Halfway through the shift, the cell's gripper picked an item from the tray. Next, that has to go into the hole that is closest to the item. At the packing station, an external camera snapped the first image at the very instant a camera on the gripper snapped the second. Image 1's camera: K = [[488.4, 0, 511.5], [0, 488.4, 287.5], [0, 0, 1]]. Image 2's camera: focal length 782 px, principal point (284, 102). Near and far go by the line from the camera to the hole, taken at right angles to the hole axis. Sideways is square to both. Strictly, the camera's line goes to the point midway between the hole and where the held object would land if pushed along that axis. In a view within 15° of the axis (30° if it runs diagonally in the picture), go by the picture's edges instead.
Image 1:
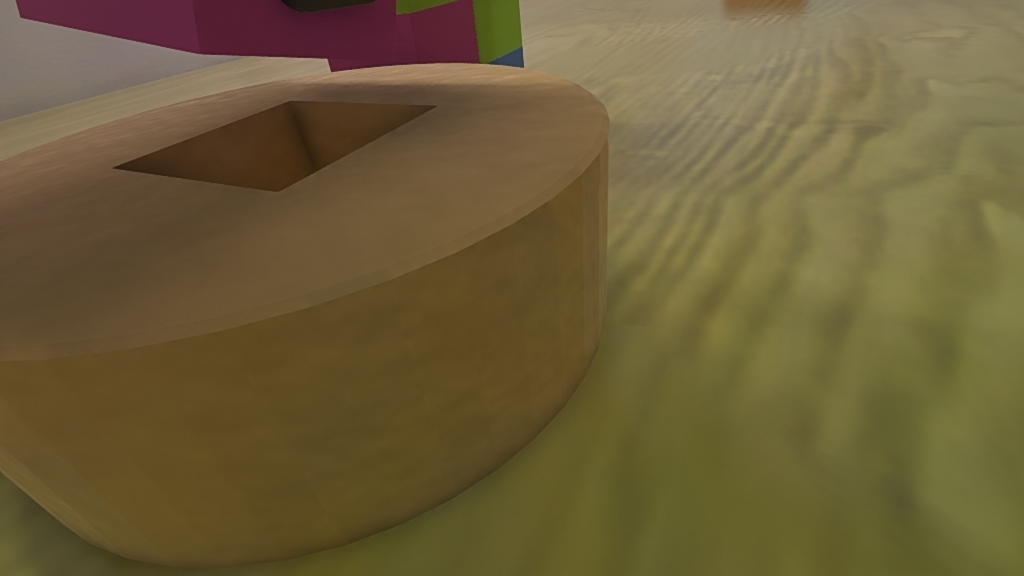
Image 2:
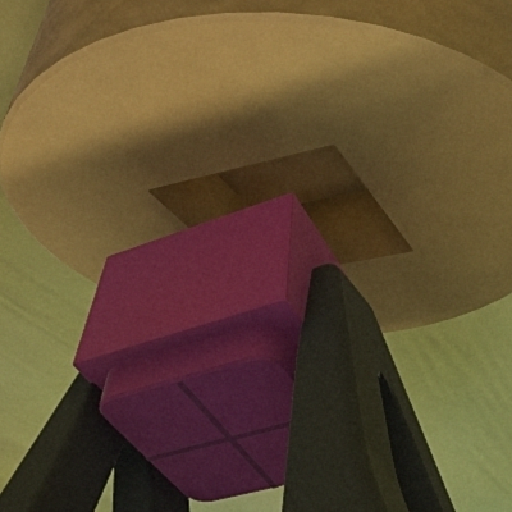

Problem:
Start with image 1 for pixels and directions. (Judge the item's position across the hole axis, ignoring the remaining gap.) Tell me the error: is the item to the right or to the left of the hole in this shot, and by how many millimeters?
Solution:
To the left, 2.6 millimeters
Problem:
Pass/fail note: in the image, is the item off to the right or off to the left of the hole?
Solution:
Off to the left
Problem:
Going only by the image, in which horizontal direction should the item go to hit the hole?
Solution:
Rightward
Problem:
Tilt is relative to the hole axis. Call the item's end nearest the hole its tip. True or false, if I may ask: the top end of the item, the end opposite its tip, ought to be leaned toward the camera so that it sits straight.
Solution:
True
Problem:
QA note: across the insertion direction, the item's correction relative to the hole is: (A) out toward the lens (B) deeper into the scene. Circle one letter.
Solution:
A
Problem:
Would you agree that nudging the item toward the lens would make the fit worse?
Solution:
No
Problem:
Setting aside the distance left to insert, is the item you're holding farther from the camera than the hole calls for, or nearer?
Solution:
Farther
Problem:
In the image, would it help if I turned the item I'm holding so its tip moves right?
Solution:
Yes
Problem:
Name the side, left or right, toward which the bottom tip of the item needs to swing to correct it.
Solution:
right
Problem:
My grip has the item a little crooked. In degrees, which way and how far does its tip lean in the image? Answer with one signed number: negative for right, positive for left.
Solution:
15.3°
